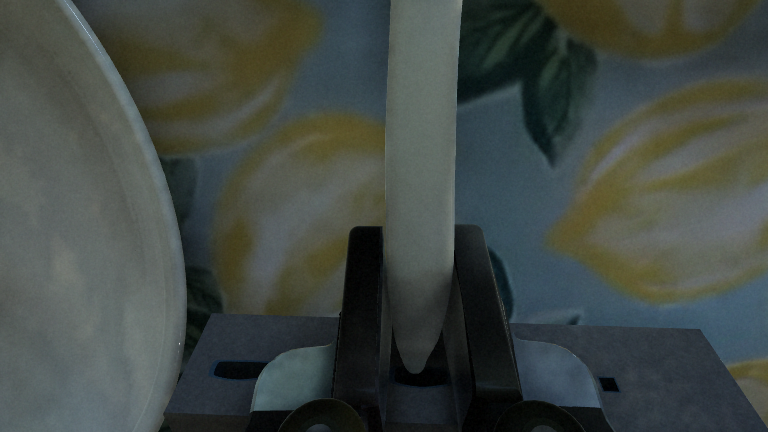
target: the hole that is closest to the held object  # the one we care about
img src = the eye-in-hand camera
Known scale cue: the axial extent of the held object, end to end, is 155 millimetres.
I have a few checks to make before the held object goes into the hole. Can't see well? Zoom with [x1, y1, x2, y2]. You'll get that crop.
[350, 240, 520, 410]
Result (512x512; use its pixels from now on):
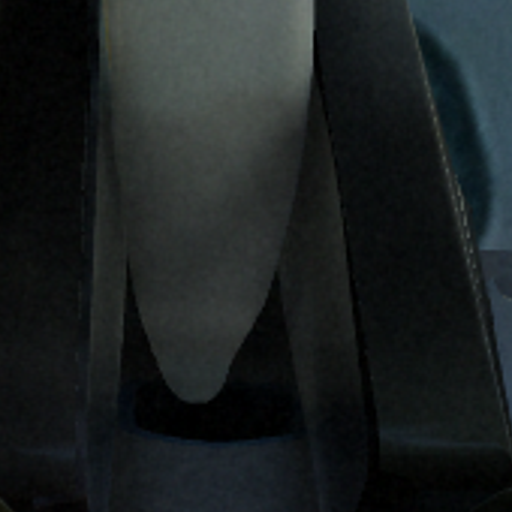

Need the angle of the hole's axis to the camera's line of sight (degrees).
34.2 degrees

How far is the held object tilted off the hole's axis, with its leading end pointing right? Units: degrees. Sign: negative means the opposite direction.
0.2

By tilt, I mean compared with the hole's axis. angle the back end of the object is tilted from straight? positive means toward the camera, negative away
-1.6°

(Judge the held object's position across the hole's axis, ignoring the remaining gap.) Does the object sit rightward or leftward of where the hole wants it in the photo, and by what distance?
Leftward, 2 mm

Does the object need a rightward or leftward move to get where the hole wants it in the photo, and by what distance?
Rightward, 2 mm

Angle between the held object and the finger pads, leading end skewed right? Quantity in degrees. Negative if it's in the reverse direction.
-1.3

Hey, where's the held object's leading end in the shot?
(194, 386)

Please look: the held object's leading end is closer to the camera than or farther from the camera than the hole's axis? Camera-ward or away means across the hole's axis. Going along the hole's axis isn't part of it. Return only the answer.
Farther

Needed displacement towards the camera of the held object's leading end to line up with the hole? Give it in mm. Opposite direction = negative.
2

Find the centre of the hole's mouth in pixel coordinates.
(215, 413)

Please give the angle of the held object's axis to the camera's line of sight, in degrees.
36.8 degrees

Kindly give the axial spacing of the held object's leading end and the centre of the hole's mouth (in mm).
1 mm

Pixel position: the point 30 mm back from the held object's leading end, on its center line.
(209, 68)

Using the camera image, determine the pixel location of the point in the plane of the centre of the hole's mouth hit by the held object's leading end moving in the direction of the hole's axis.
(193, 393)
